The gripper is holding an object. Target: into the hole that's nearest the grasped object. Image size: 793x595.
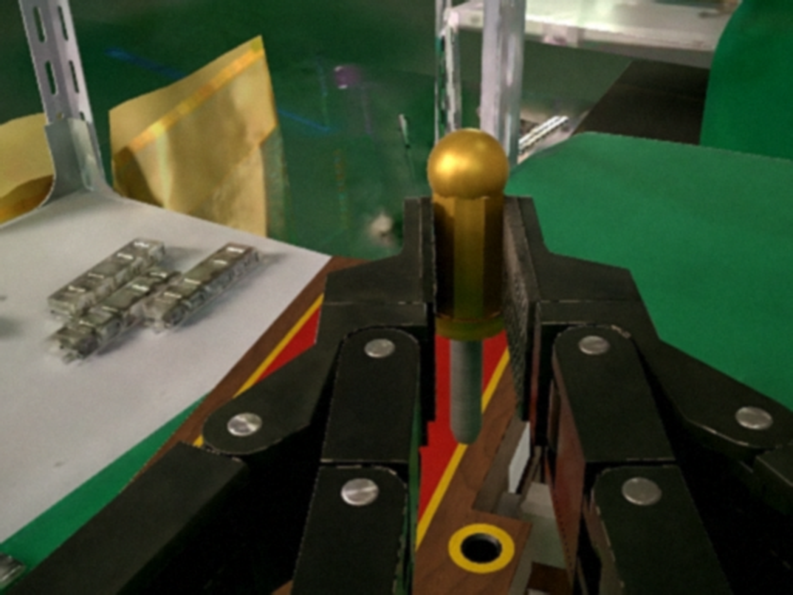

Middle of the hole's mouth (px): [481, 547]
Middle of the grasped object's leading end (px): [465, 440]
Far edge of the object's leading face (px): [465, 433]
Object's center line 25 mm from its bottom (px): [466, 320]
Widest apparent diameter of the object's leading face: 26 px
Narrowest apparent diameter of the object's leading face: 14 px
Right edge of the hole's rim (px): [499, 547]
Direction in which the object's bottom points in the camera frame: [0.02, 0.92, 0.38]
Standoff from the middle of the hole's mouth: 23 mm
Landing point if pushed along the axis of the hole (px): [467, 526]
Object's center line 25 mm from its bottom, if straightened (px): [463, 330]
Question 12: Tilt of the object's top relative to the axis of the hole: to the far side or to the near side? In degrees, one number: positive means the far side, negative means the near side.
8
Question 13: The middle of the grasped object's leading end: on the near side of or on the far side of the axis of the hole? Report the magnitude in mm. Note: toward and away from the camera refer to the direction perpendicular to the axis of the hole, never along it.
6 mm to the far side
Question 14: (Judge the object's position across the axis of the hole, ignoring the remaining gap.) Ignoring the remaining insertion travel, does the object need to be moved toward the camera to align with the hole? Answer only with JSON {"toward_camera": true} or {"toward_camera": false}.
{"toward_camera": true}
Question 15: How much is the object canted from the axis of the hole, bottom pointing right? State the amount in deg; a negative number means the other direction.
-1
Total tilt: 9°
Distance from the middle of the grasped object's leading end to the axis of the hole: 6 mm
